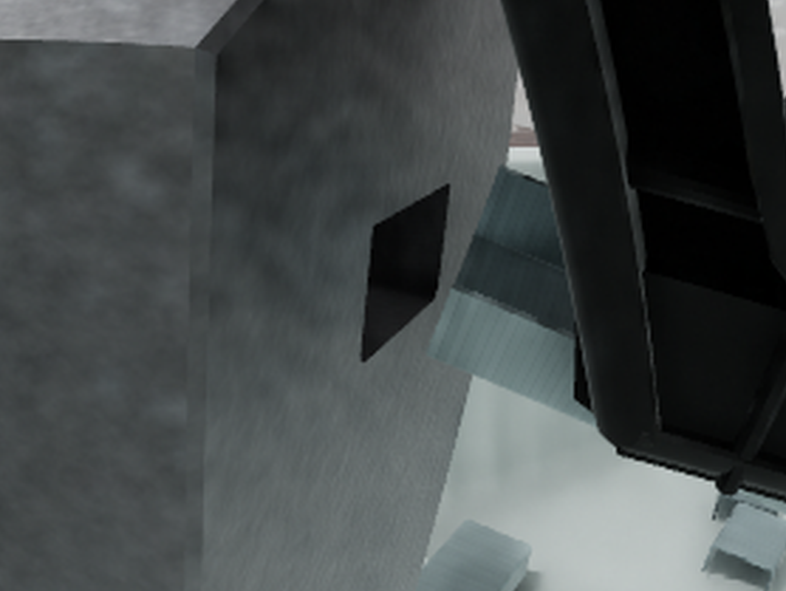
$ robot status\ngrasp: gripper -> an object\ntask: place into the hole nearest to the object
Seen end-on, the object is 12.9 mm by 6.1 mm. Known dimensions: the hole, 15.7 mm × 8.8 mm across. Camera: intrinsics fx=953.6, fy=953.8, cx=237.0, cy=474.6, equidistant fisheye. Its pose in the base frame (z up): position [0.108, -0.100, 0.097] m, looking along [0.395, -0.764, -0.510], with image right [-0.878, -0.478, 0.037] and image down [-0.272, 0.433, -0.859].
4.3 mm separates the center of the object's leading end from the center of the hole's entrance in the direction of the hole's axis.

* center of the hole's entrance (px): (409, 266)
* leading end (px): (464, 257)
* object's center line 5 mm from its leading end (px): (540, 289)
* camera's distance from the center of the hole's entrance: 6.3 cm
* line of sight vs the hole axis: 74°
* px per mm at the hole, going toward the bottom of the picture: 15.2
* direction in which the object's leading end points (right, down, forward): [-0.91, -0.39, 0.14]
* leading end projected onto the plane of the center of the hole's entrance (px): (397, 243)
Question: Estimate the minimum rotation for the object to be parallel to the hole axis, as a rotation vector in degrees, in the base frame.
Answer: [0, 13, -9]
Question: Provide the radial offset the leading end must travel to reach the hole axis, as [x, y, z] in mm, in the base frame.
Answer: [0.0, -2.9, -2.3]
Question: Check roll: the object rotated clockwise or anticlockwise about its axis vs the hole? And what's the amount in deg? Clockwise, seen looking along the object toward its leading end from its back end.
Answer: anticlockwise, 22°
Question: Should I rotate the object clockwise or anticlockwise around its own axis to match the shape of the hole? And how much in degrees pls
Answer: clockwise, 22°
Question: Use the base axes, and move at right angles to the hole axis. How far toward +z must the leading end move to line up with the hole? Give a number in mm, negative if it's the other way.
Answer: -2.3
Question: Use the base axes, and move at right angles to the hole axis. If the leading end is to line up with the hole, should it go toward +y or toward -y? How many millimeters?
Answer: -y, 2.9 mm
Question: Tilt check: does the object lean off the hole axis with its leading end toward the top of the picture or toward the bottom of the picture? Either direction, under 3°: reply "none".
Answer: up
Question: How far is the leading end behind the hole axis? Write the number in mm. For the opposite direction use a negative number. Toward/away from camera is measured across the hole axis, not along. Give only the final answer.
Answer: -3.4
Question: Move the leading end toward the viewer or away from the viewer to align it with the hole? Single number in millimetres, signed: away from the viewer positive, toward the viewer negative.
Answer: 3.4
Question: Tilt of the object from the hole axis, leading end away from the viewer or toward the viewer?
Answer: toward
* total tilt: 16°
